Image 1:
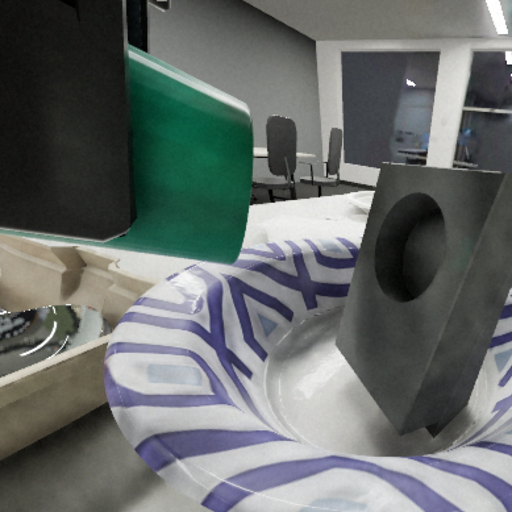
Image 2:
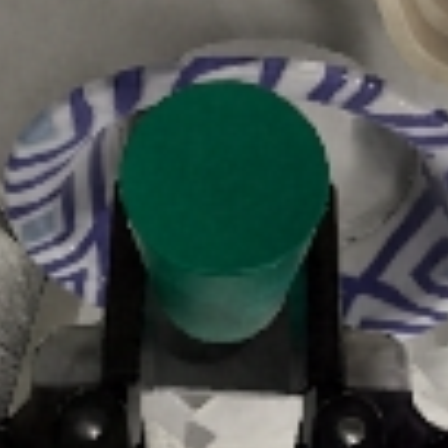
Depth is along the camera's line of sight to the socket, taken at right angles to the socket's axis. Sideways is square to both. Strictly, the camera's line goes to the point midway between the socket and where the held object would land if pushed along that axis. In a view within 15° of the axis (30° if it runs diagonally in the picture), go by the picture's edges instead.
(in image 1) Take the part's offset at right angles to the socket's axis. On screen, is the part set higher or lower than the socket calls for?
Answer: higher
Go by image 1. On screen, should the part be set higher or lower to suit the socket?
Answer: lower
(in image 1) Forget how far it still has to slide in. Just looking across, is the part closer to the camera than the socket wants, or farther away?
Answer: farther away
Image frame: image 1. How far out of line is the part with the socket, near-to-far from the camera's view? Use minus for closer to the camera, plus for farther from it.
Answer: +3.7 mm
